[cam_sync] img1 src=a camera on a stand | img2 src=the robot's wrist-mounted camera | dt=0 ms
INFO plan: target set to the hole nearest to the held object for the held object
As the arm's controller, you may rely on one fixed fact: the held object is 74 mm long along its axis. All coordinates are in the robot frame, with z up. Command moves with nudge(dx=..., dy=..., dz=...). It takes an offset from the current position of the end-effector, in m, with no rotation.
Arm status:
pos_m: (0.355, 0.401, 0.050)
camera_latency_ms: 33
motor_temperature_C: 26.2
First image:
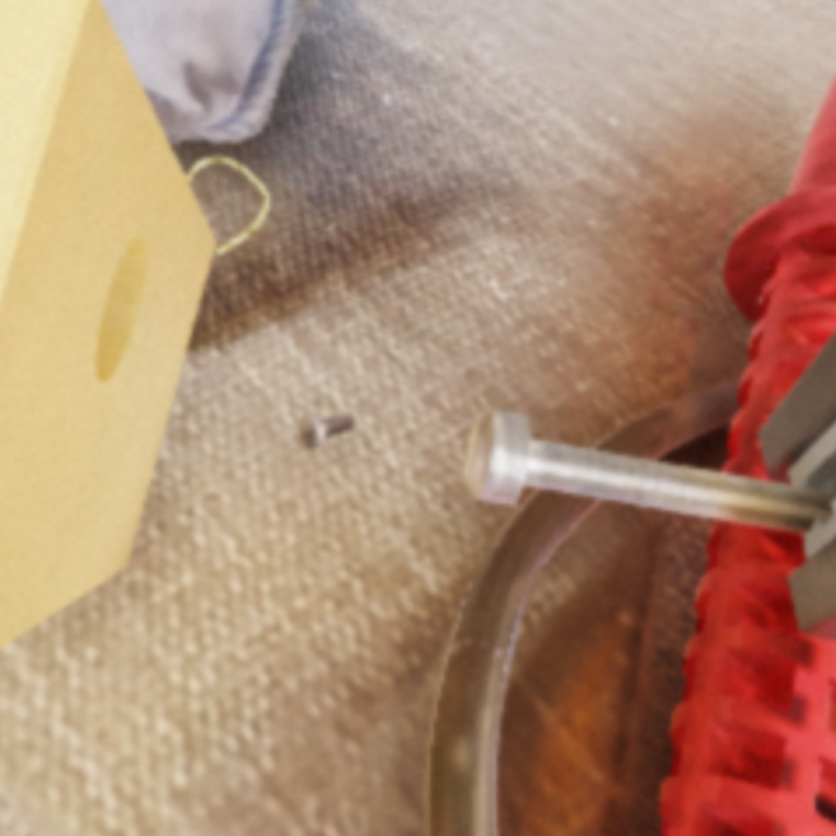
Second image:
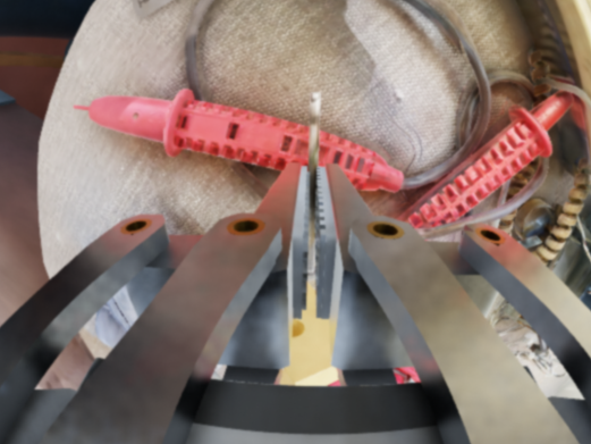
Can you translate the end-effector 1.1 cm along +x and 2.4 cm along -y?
nudge(dx=0.011, dy=-0.024, dz=0.000)

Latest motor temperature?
26.2 C
